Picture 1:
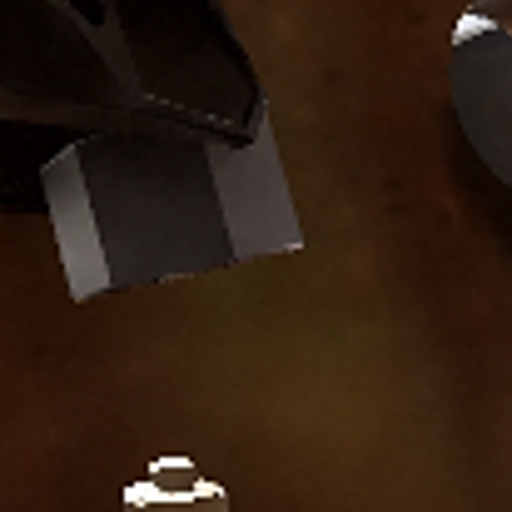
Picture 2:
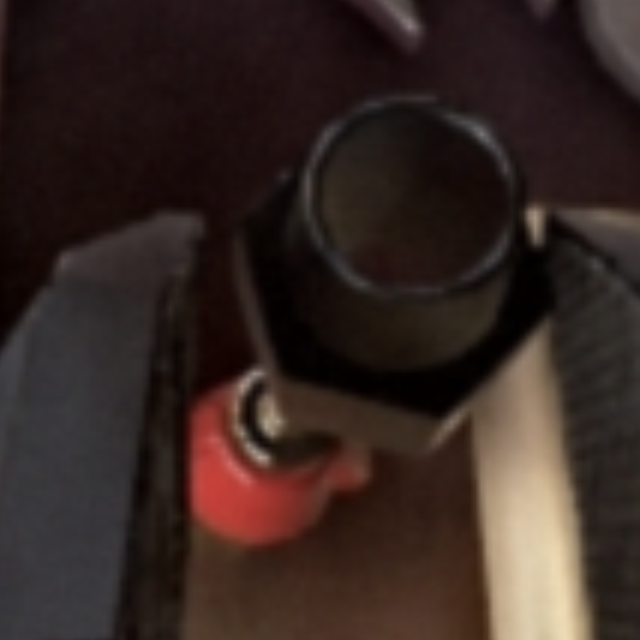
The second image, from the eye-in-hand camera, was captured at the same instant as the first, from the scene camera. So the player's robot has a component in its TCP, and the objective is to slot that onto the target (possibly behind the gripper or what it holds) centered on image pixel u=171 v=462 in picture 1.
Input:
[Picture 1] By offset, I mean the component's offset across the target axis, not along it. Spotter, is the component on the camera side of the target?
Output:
Yes
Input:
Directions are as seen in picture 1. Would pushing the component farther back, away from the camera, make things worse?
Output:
No
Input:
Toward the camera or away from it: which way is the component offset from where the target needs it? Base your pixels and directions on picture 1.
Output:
Toward
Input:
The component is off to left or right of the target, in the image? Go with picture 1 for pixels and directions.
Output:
Right
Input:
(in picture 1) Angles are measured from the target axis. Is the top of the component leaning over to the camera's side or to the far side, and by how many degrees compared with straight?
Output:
To the far side, 5 degrees.
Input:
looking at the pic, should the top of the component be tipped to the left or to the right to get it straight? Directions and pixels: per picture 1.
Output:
right
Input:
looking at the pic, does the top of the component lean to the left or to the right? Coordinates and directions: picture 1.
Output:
left
